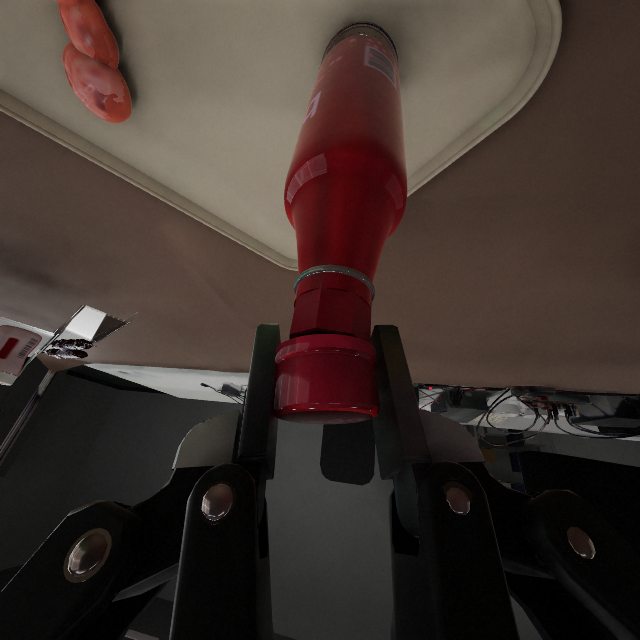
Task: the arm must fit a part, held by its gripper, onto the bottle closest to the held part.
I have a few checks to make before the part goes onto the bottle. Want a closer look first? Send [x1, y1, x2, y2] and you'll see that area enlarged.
[250, 250, 440, 440]
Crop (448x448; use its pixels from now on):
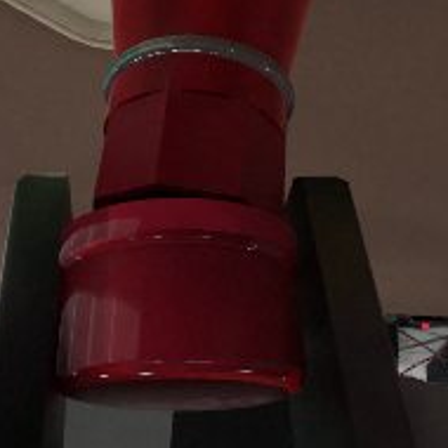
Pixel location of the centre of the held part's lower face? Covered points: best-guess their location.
[176, 247]
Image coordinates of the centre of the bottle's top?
[183, 228]
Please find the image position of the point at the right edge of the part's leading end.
[294, 248]
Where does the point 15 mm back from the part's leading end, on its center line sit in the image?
[177, 374]
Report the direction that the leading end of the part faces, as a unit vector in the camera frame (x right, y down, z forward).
[0.00, -0.88, 0.47]
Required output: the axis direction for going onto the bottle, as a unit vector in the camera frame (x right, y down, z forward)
[0.12, -0.88, 0.47]
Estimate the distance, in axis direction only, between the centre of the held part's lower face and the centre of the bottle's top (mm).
2.0 mm
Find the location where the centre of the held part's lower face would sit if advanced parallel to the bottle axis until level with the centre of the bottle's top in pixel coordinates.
[178, 232]
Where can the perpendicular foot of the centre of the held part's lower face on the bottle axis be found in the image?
[181, 243]
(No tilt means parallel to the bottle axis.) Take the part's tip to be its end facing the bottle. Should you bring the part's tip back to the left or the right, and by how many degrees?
The right, 7°
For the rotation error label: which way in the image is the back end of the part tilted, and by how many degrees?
Right, 7°
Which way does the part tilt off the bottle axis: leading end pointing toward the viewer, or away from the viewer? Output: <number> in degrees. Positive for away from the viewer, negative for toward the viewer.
0
